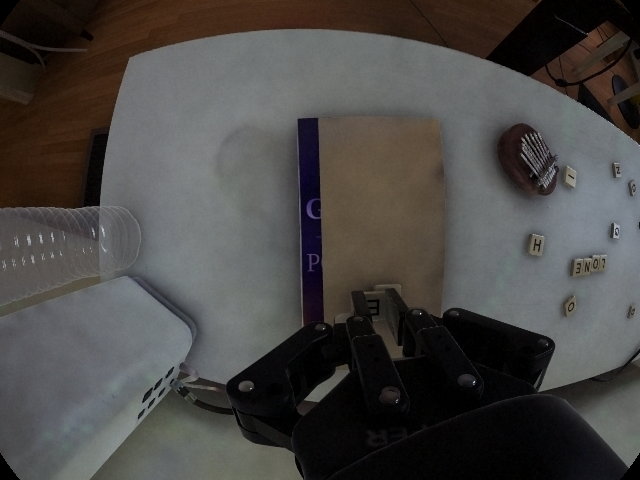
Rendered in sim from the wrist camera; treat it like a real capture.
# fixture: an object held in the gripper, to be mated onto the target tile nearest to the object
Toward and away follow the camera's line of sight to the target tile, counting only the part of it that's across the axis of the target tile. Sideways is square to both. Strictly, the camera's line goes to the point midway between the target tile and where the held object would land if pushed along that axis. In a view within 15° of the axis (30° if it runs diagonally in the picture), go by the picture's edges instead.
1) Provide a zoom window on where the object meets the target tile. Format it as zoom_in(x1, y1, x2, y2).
zoom_in(320, 240, 420, 340)
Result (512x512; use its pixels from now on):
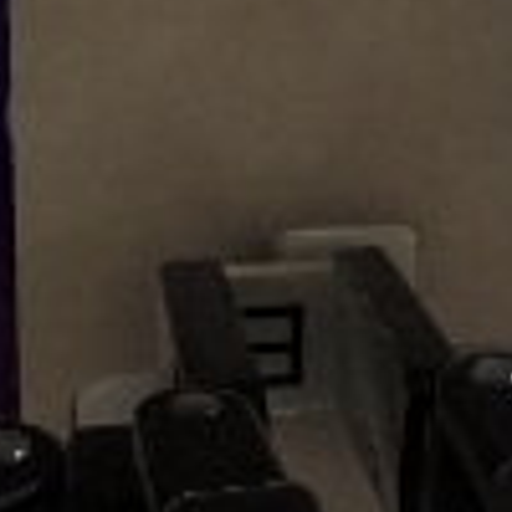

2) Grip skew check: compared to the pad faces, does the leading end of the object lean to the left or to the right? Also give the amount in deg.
Can't tell exactly from this view: somewhere between 22° left and 9° right. A closer look or another angle would help.

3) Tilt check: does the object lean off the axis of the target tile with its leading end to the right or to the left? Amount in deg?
3° left

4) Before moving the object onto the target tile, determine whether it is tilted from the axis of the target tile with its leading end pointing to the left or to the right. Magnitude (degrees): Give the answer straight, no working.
3° left

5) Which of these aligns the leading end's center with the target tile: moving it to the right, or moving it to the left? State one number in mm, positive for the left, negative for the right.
-11.6

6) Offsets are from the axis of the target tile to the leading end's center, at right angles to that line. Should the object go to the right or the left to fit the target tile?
It should go to the right.
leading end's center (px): (265, 333)
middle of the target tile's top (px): (346, 301)
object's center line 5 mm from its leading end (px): (272, 346)
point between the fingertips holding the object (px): (268, 328)
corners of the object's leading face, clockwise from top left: (192, 267), (339, 258), (335, 396), (192, 406)
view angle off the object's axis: 21°
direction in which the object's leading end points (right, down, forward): [0.01, -0.08, 1.00]
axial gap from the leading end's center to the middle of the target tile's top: 9.4 mm
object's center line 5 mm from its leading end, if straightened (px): (270, 346)
